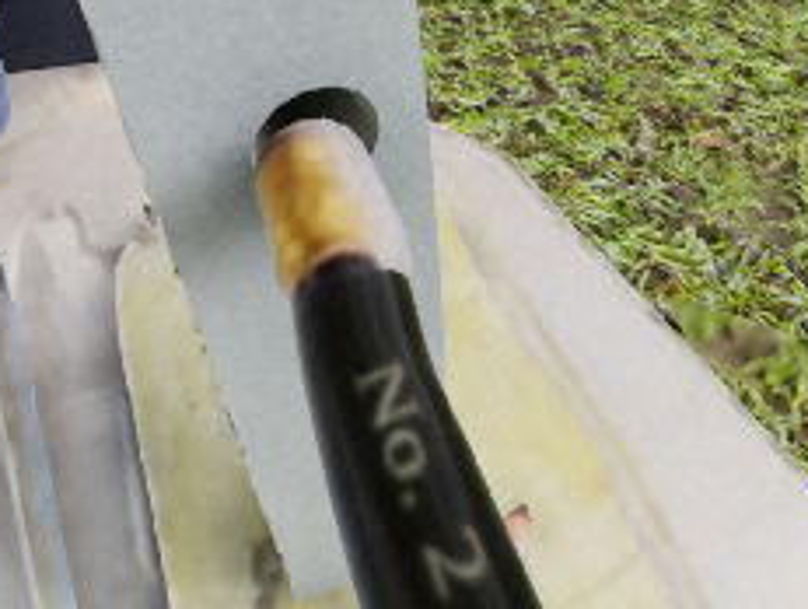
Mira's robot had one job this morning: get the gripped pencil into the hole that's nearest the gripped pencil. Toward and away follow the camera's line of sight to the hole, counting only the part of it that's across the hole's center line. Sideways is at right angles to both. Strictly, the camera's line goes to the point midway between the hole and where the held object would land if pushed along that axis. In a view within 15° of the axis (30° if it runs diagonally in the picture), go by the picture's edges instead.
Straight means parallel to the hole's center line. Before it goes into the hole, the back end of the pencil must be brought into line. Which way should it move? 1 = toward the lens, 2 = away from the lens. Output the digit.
2
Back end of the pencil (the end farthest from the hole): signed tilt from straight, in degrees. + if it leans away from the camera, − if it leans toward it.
-11.6°
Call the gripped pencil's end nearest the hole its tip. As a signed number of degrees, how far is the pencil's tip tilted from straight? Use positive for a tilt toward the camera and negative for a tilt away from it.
-11.6°
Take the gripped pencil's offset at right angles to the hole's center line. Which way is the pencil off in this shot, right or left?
It's off to the left.
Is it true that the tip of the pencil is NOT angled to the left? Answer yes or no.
yes
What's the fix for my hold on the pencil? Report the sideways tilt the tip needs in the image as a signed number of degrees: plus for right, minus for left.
-3.8°
